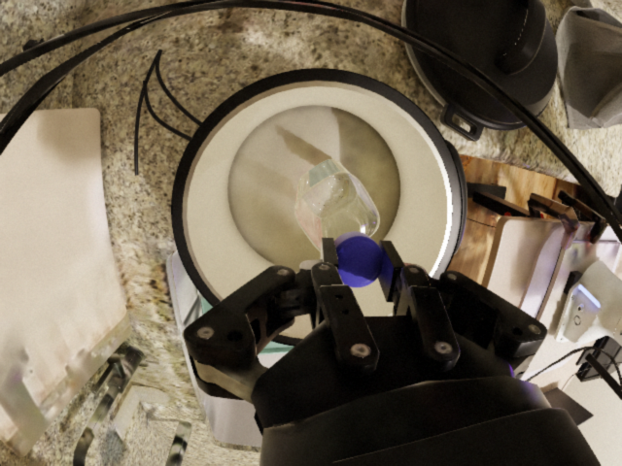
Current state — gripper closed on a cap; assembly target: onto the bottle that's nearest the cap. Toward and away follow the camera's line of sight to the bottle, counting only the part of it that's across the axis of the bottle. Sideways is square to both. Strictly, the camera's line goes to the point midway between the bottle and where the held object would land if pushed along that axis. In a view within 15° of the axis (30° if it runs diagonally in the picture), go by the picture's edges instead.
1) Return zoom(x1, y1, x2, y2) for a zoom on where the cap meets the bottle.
zoom(320, 180, 420, 280)
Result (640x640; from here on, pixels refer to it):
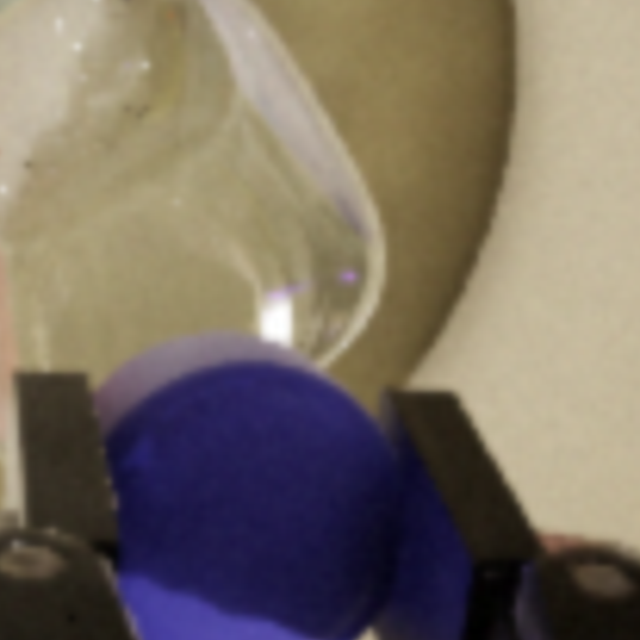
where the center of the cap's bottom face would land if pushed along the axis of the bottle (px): [194, 430]
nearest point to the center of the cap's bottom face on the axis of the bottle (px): [186, 425]
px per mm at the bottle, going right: 9.6
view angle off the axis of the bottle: 23 degrees

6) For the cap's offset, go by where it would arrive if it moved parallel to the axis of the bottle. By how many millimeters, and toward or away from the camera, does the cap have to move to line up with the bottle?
7.5 mm toward the camera.
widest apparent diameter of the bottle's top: 245 px
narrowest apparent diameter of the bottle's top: 224 px
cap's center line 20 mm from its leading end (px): [253, 541]
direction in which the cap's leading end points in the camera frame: [-0.02, -0.15, 0.99]
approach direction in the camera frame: [-0.02, -0.35, 0.94]
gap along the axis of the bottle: 14.4 mm
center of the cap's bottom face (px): [215, 488]

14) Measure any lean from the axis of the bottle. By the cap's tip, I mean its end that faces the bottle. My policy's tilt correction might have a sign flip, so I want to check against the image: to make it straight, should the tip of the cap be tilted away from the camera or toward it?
The tip should be tilted toward the camera.
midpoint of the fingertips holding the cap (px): [224, 471]
